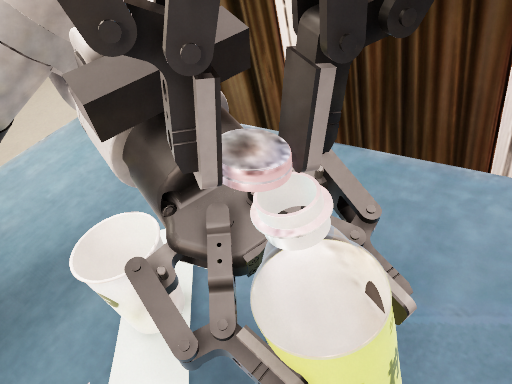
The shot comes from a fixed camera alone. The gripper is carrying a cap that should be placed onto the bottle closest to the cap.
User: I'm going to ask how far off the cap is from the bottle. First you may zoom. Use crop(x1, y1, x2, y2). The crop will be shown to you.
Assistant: crop(180, 90, 370, 280)
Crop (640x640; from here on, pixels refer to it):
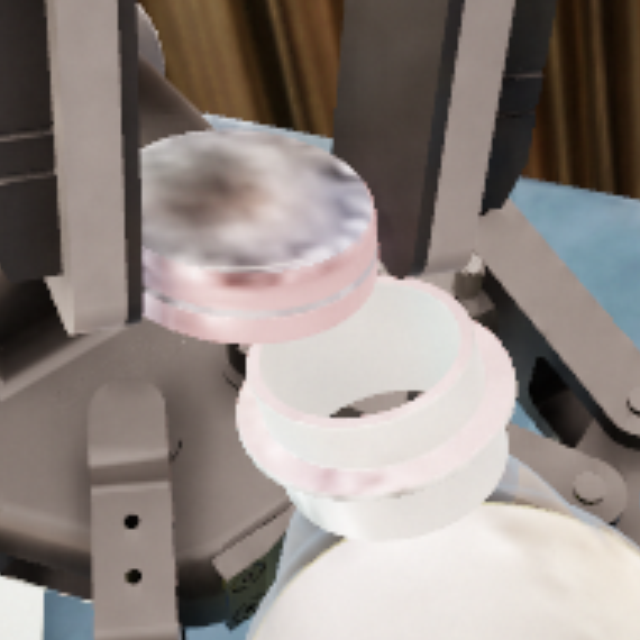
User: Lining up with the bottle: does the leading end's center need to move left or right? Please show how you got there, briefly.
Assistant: Leading end at (241, 261), bottle at (358, 345)
Gap along the axis ≈ 12.1 mm
Pushed straight on, it lands at (265, 347)
Its miss has a component of 90.0 px left
Scale that way ≈ 9.21 px/mm
Offset = 90.0 / 9.21 = 9.8 mm
Answer: right
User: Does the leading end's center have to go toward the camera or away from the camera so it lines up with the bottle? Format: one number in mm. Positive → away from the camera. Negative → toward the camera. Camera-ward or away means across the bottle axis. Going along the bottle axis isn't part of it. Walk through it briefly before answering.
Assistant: Leading end at (241, 261), bottle at (358, 345)
Gap along the axis ≈ 12.1 mm
Pushed straight on, it lands at (265, 347)
Its miss has a component of 21.4 px away from the camera
Scale that way ≈ 5.92 px/mm
Offset = 21.4 / 5.92 = 3.6 mm
Answer: -3.6
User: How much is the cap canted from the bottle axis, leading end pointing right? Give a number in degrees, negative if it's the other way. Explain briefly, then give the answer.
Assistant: Leading end at (241, 261)
10 mm back along its center line: (246, 179)
If it were straight, that would be at (219, 182)
The difference has a component of 27.4 px right
At about 10.02 px/mm, that's 27.4 / 10.02 = 2.7 mm
Its tail end leans asin(2.7 / 10) = 16° that way, so its leading end points left
Answer: -16
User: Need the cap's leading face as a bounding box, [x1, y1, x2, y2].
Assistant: [104, 188, 376, 346]
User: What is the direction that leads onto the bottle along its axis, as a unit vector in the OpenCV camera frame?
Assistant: [0.21, 0.74, 0.63]
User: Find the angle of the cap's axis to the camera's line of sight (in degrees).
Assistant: 55 degrees
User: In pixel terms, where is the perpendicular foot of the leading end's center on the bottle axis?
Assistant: (338, 257)
